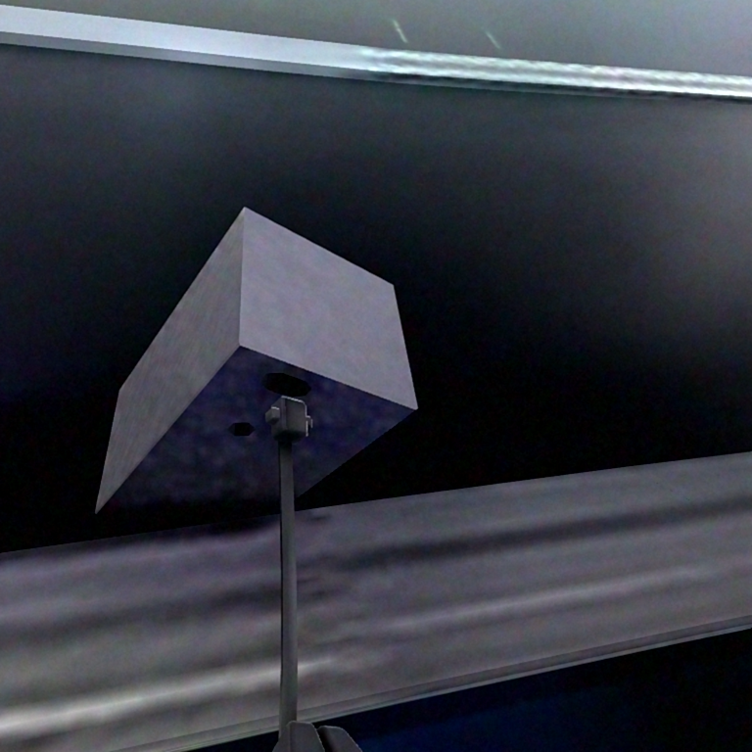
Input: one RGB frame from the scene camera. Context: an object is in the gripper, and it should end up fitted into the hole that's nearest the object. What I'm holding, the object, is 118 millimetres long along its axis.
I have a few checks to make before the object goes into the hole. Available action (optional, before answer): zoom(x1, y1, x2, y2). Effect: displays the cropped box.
zoom(150, 370, 390, 610)
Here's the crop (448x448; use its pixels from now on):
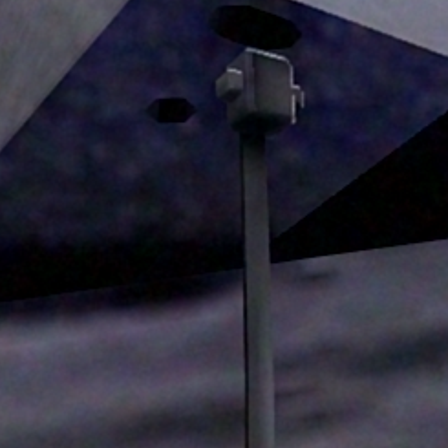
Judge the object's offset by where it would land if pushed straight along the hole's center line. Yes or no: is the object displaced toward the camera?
Yes
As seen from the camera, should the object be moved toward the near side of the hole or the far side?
far
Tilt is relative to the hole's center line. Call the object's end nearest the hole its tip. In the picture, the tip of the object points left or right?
right
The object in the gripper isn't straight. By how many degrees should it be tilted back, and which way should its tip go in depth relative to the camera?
2°, tip away from the camera
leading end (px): [259, 59]
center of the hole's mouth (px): [254, 28]
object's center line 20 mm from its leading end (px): [257, 208]
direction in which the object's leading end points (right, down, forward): [-0.08, -0.82, 0.57]
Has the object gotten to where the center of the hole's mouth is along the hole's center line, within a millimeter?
no
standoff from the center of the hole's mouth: 5.9 mm
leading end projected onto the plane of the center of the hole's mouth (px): [258, 22]
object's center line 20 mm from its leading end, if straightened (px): [263, 204]
